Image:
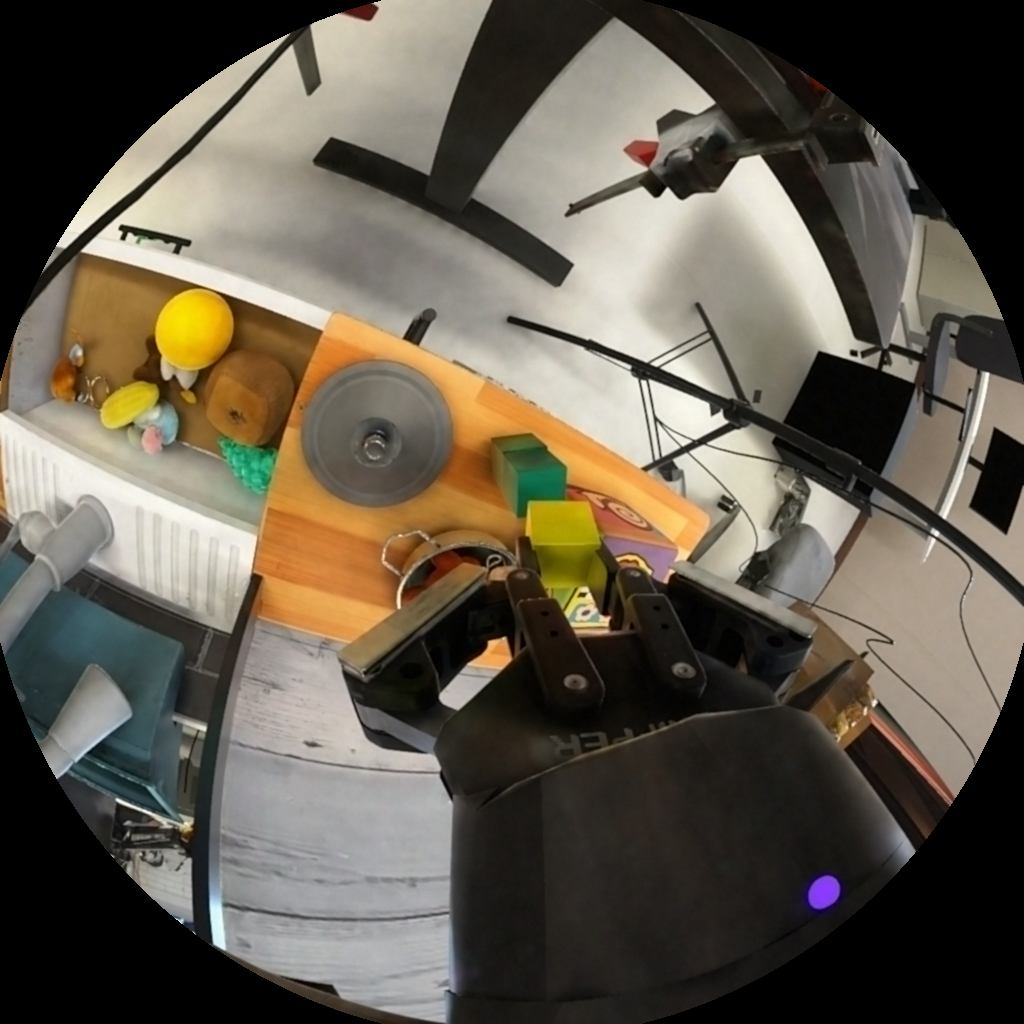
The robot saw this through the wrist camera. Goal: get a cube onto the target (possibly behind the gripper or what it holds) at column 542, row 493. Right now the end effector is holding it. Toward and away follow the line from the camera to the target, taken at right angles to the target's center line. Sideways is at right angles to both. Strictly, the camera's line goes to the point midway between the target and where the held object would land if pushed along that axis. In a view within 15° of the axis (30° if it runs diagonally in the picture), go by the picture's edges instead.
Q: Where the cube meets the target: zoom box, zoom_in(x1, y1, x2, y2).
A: zoom_in(460, 420, 650, 610)
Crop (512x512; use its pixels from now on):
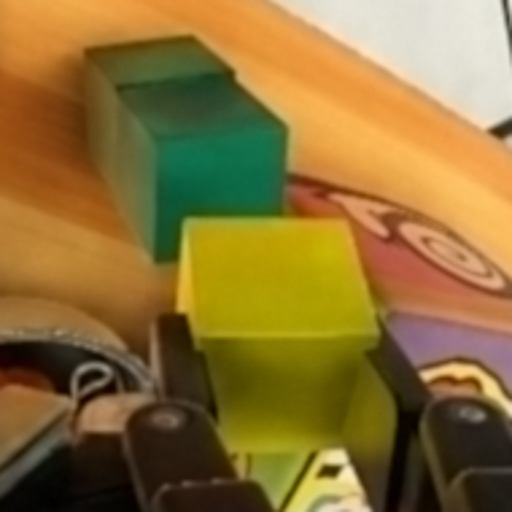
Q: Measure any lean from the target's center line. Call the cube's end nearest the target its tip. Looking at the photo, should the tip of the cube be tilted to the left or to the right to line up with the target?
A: To the left.
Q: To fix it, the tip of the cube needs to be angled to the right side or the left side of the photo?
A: It needs to be angled to the left side.
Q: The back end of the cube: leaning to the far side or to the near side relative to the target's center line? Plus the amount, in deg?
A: 0 degrees
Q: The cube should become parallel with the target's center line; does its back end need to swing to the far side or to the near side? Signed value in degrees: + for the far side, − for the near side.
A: 0
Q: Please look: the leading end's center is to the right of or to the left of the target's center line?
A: Left
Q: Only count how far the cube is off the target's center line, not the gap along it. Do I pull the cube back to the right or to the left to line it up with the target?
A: right
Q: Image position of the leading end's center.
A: (257, 280)
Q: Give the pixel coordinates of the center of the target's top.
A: (222, 196)
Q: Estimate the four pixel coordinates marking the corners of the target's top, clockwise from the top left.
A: (155, 139), (292, 125), (281, 248), (153, 267)
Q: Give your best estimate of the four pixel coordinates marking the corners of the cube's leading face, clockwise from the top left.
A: (185, 217), (347, 219), (320, 336), (174, 336)
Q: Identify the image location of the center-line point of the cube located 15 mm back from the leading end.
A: (267, 339)
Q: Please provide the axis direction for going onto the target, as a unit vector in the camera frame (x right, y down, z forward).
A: [-0.30, -0.48, 0.83]
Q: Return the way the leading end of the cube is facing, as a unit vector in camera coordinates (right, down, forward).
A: [-0.03, -0.66, 0.75]
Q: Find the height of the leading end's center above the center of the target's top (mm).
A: 28.1
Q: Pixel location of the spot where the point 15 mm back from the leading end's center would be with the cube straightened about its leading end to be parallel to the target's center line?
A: (291, 324)
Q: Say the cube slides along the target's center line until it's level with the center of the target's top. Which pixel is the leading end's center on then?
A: (203, 212)
